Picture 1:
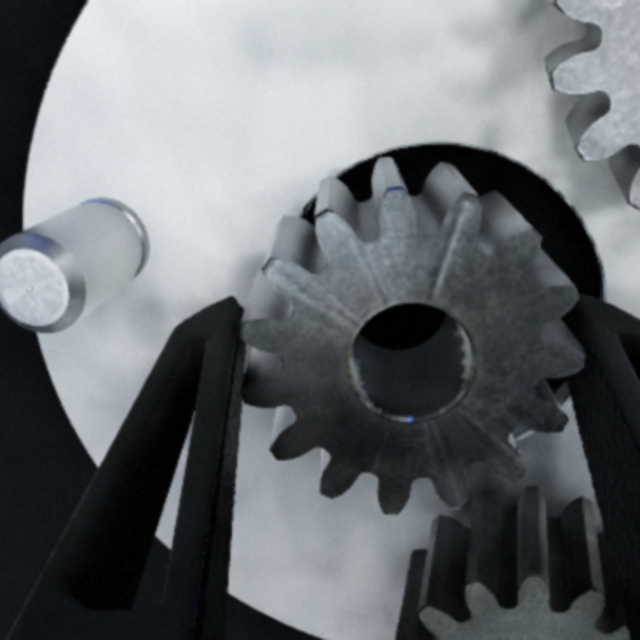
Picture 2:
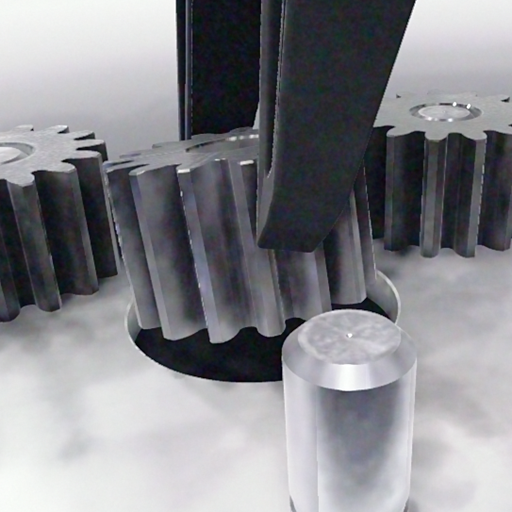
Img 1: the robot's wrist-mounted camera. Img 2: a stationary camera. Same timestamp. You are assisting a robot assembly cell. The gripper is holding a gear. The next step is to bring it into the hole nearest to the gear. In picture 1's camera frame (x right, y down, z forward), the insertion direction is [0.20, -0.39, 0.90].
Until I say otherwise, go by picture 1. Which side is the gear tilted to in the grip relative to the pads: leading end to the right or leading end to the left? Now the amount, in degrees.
0°
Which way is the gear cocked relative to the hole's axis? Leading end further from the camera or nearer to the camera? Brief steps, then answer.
Leading end at (398, 301)
20 mm back along its center line: (407, 346)
If it were straight, that would be at (378, 350)
The difference has a component of 12.3 px nearer to the camera
At about 7.26 px/mm, that's 12.3 / 7.26 = 1.7 mm
Its rear end leans asin(1.7 / 20) = 5° that way, so its leading end points further from the camera
So: further
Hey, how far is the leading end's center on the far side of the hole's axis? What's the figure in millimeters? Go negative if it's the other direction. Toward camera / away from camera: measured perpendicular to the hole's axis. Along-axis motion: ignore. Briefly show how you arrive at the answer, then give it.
Picture 1: leading end at (398, 301), hole at (434, 310)
Picture 2: leading end at (256, 292), hole at (263, 302)
Let g be the gap along the axis, d the offset away from picture 1's camera, and s the offset to the right in picture 1
s ≈ -5.6 mm
In picture 1 it looks 0.1 mm out along the axis: 0.33 g + 0.94 d + 0.06 s = 0.1
In picture 2 it looks 1.8 mm out along the axis: 0.87 g + 0.03 d + 0.49 s = 1.8
Solving: g = 5.3 mm, d = -1.4 mm
So: -1.4
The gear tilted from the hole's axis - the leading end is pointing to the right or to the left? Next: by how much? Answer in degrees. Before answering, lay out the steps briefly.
Leading end at (398, 301)
20 mm back along its center line: (407, 346)
If it were straight, that would be at (378, 350)
The difference has a component of 25.7 px to the right
At about 7.86 px/mm, that's 25.7 / 7.86 = 3.3 mm
Its rear end leans asin(3.3 / 20) = 9° that way, so its leading end points to the left
So: 9° left
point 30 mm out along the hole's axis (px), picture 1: (413, 389)
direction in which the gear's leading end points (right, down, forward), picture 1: [0.02, -0.36, 0.93]
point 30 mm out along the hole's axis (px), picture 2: (253, 145)
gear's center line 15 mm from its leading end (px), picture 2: (242, 209)
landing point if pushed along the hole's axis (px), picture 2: (258, 318)
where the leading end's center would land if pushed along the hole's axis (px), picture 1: (402, 291)
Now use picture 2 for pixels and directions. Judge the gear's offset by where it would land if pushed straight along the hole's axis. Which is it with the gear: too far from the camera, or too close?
Too close to the camera, 5.7 mm.
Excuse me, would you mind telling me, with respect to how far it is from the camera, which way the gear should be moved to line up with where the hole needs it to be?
Farther from the camera
